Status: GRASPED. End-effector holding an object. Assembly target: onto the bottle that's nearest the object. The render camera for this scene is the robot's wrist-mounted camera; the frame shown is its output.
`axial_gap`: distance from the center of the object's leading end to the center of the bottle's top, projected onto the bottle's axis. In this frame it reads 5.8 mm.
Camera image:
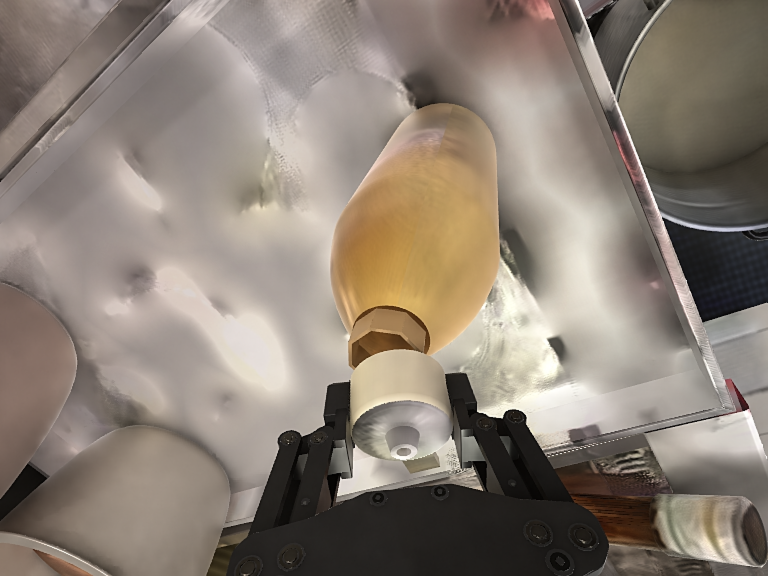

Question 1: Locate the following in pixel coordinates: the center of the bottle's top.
(384, 359)

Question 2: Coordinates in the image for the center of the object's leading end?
(397, 381)

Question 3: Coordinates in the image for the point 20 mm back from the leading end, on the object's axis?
(401, 424)

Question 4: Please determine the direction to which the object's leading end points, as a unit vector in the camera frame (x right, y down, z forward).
[-0.04, -0.60, 0.80]

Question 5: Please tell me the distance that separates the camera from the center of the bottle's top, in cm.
18.1 cm

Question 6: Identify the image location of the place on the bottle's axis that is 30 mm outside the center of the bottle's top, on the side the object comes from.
(368, 417)

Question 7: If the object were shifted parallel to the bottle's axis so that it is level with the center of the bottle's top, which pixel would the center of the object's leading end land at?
(399, 370)

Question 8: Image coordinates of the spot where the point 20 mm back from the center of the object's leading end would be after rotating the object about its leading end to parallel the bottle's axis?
(389, 420)

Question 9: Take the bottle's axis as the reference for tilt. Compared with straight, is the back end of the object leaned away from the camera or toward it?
Away from the camera

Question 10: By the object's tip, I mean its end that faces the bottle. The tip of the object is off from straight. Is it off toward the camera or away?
toward

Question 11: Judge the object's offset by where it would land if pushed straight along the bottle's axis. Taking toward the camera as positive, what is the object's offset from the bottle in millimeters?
-4.0 mm

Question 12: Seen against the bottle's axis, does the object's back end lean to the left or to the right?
Right
